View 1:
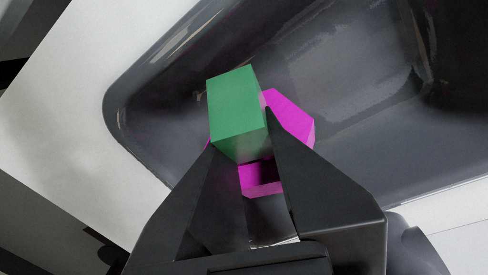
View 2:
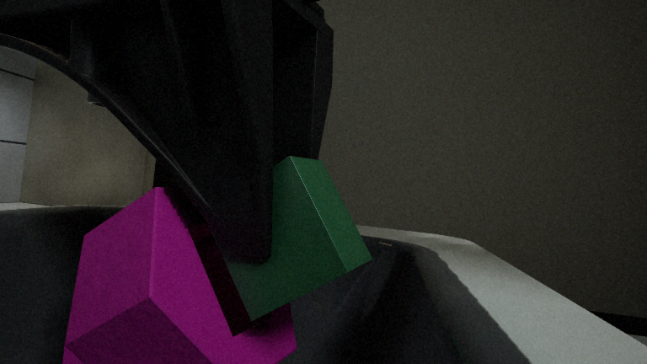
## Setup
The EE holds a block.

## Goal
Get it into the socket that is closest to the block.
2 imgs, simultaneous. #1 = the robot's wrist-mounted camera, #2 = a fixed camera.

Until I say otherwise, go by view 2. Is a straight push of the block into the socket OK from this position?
Not yet. Move the block 1.7 mm toward the bottom of the picture. Then push it straight in.
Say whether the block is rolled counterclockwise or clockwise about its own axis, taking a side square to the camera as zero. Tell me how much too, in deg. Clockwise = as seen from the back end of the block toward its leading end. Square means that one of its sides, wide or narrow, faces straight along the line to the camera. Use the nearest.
8° clockwise
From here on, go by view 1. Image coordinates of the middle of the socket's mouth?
(254, 134)
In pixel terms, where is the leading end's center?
(252, 131)
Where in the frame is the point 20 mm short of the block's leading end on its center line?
(242, 116)
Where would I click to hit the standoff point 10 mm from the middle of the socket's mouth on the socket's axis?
(250, 128)
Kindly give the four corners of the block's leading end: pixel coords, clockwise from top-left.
(230, 113), (266, 101), (278, 154), (237, 164)
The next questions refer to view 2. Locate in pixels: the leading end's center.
(247, 259)
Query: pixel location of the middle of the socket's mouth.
(232, 273)
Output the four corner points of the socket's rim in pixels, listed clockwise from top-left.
(186, 225), (231, 221), (273, 316), (233, 337)
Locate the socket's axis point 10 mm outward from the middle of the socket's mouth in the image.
(254, 261)
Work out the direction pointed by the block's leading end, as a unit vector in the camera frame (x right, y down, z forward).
[-0.81, 0.49, 0.32]
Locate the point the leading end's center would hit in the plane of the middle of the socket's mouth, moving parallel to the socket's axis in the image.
(229, 269)
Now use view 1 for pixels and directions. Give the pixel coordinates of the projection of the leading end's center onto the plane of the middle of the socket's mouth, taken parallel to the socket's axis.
(255, 136)
